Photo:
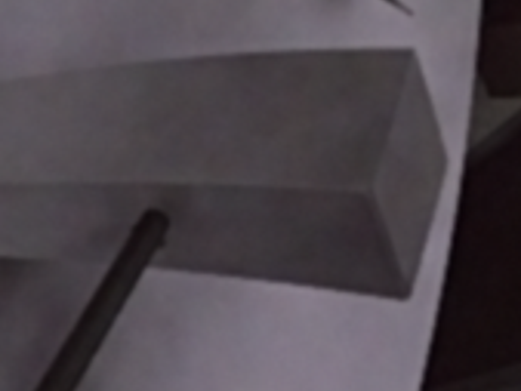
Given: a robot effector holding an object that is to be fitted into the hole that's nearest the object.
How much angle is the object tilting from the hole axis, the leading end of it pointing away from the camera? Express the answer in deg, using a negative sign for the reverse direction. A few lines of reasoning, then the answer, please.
Leading end at (159, 213)
10 mm back along its center line: (125, 272)
If it were straight, that would be at (129, 274)
The difference has a component of 0.1 px away from the camera
At about 3.38 px/mm, that's 0.1 / 3.38 = 0.0 mm
Its tail end leans asin(0.0 / 10) = 0° that way
Answer: 0
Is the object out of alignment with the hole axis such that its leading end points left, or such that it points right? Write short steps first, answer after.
Leading end at (159, 213)
10 mm back along its center line: (125, 272)
If it were straight, that would be at (129, 274)
The difference has a component of 5.0 px left
At about 7.98 px/mm, that's 5.0 / 7.98 = 0.6 mm
Its tail end leans asin(0.6 / 10) = 3° that way, so its leading end points right
Answer: Right
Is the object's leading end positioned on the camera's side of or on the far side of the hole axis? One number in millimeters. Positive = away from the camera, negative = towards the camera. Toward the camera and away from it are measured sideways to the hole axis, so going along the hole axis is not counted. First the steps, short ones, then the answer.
Leading end at (159, 213), hole at (148, 236)
Gap along the axis ≈ 0.3 mm
Pushed straight in, it lands at (160, 211)
Its miss has a component of 27.5 px towards the camera
Scale that way ≈ 3.57 px/mm
Offset = 27.5 / 3.57 = 7.7 mm
Answer: -7.7
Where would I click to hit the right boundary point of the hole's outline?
(165, 245)
